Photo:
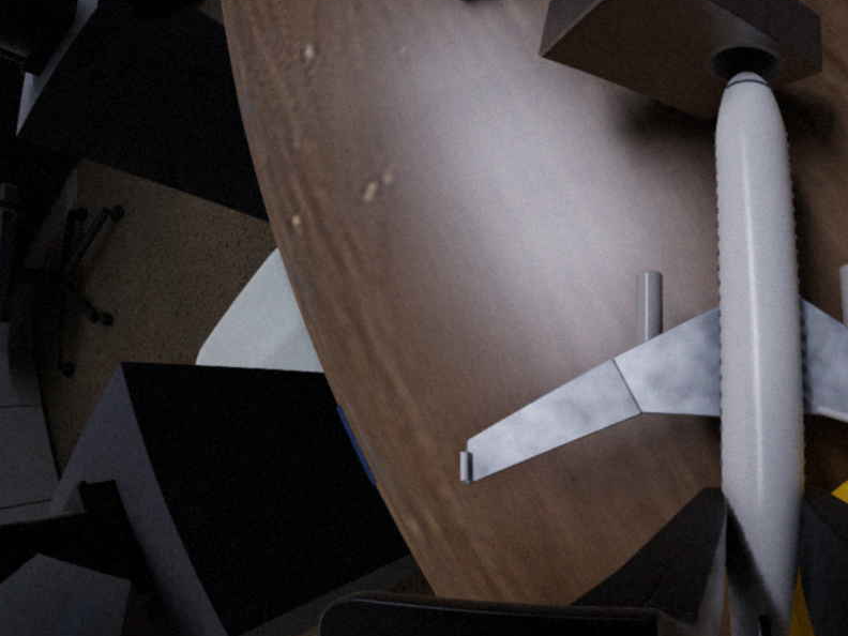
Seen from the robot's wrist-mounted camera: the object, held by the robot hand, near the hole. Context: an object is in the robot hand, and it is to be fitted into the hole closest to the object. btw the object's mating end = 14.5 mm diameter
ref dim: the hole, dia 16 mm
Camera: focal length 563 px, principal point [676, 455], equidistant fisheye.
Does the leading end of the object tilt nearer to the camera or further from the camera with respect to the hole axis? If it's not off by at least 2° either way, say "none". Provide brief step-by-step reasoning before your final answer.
If it were straight, the object would be seen about 56° from end-on
It's seen about 50° from end-on
Its rear end leans 56 - 50 = 6° nearer to the camera, so its leading end points further from the camera
Answer: Further
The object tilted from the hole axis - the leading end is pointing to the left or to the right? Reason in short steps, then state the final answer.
Leading end at [746, 75]
50 mm back along its center line: [760, 269]
If it were straight, that would be at [737, 275]
The difference has a component of 21.8 px to the right
At about 4.92 px/mm, that's 21.8 / 4.92 = 4.4 mm
Its rear end leans asin(4.4 / 50) = 5° that way, so its leading end points to the left
Answer: Left
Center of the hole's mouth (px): [745, 66]
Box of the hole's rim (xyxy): [711, 46, 780, 83]
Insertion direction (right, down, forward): [0.06, -0.99, -0.09]
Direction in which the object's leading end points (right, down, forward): [-0.01, -1.00, 0.02]
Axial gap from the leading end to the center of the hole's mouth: 2.6 mm
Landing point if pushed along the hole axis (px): [746, 66]
